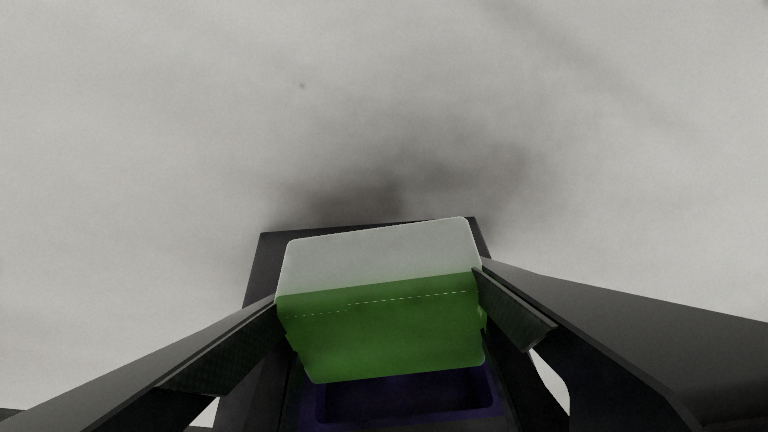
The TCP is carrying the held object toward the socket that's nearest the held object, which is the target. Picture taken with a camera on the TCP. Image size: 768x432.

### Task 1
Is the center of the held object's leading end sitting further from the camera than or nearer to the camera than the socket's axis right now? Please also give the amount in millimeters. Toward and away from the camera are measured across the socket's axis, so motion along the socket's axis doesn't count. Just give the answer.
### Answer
Further, 6.8 mm
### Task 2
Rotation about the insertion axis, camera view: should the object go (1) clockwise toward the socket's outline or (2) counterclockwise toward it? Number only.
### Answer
2
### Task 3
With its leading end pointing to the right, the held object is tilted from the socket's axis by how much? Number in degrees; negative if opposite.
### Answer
6.9
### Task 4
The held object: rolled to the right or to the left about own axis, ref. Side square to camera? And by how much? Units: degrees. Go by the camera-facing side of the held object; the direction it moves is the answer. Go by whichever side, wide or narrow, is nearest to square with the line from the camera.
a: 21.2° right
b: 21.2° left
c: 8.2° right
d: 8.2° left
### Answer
d
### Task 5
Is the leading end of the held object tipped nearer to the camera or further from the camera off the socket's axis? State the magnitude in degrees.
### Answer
Nearer, 1.0°
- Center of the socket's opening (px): (400, 370)
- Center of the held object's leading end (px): (394, 338)
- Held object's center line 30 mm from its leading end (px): (380, 277)
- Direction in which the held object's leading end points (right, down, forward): [0.15, 0.76, 0.64]
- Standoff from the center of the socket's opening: 7.6 mm
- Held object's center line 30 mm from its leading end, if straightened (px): (393, 278)
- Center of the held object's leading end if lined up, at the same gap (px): (400, 358)
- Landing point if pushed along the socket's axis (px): (394, 350)
